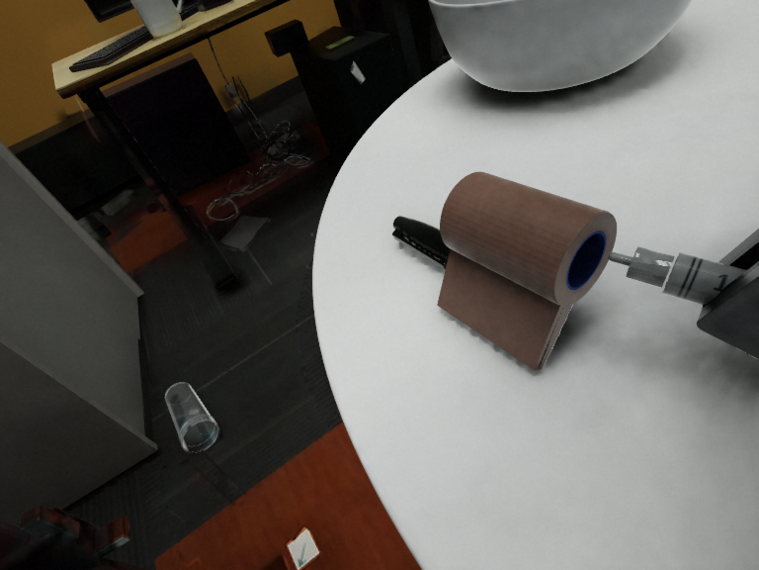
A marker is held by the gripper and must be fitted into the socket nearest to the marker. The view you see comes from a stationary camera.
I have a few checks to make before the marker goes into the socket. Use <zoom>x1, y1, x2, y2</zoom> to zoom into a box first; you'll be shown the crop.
<zoom>510, 170, 750, 410</zoom>
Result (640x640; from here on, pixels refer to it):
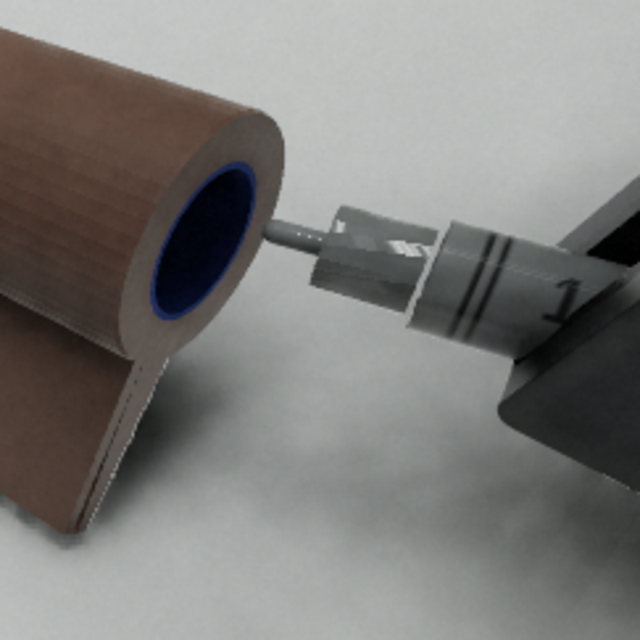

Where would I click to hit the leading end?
(262, 228)

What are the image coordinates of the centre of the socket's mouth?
(204, 243)

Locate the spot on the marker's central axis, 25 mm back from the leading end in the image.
(521, 301)

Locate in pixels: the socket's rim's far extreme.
(233, 254)

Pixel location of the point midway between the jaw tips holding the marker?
(624, 390)

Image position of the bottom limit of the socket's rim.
(167, 313)

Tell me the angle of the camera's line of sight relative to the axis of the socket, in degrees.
68°

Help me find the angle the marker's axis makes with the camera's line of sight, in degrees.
84°

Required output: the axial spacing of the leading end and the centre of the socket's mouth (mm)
3.9 mm

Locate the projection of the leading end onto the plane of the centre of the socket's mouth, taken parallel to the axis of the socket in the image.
(229, 215)

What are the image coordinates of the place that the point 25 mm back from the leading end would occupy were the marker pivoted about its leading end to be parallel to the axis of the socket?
(504, 323)

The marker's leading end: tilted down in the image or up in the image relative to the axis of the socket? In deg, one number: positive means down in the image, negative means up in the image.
+6

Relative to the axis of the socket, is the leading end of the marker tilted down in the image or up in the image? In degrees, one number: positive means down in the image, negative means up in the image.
+6

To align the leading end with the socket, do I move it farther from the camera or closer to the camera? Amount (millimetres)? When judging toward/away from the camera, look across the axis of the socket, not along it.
Closer, 2.6 mm

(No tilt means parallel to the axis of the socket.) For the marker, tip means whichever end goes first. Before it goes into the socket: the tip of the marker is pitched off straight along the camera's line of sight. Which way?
Toward the lens

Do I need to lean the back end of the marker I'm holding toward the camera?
Yes.
